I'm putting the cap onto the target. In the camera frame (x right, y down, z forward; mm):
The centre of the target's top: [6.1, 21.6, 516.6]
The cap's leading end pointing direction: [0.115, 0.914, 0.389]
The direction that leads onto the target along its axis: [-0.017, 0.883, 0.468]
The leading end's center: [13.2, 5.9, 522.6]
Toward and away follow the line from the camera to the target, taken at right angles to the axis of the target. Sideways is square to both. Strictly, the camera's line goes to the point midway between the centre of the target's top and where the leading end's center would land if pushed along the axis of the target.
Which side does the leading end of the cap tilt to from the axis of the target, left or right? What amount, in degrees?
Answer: Right, 8 degrees

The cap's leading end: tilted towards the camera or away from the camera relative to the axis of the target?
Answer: Towards

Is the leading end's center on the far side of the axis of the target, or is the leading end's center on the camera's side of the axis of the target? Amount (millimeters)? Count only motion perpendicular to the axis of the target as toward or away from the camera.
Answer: Far side, 12.9 mm

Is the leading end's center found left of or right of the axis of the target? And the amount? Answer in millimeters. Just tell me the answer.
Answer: Right, 6.6 mm
